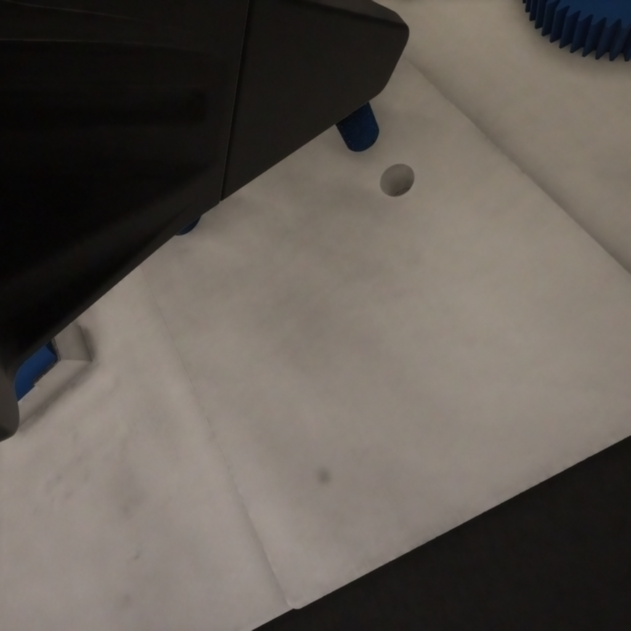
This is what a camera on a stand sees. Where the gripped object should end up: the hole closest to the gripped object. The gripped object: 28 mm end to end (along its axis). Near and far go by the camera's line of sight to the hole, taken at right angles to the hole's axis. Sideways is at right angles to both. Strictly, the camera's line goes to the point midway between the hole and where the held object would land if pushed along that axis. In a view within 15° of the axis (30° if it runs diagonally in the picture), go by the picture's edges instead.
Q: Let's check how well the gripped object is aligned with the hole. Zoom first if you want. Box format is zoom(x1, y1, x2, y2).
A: zoom(330, 80, 480, 230)
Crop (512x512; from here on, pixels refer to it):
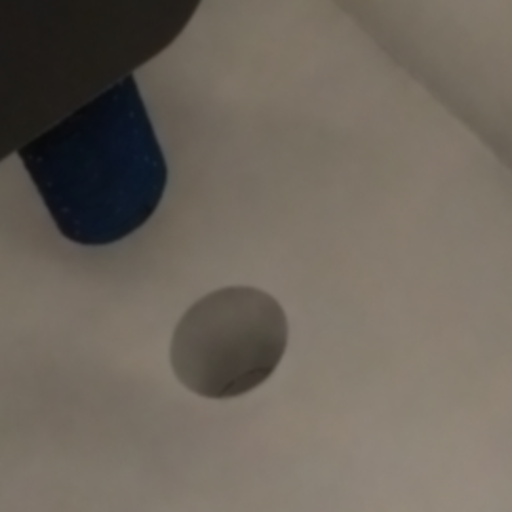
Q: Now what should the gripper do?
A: Shift the gripped object 3 mm right and 5 mm toward the camera. Then slide it straight in.
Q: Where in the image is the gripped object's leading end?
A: (109, 190)
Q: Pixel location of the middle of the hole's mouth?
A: (227, 340)
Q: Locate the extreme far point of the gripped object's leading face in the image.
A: (88, 146)
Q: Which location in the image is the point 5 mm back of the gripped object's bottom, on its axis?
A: (87, 142)
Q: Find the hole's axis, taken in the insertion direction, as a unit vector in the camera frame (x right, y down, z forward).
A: [0.41, 0.16, 0.90]
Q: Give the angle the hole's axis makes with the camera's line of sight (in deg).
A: 31°
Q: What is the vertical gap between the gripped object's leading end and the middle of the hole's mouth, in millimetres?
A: 16 mm
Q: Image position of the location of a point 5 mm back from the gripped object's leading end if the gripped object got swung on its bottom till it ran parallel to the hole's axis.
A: (85, 145)
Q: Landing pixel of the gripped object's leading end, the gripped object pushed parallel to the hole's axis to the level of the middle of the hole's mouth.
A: (170, 310)
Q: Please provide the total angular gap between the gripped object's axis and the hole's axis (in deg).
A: 2°
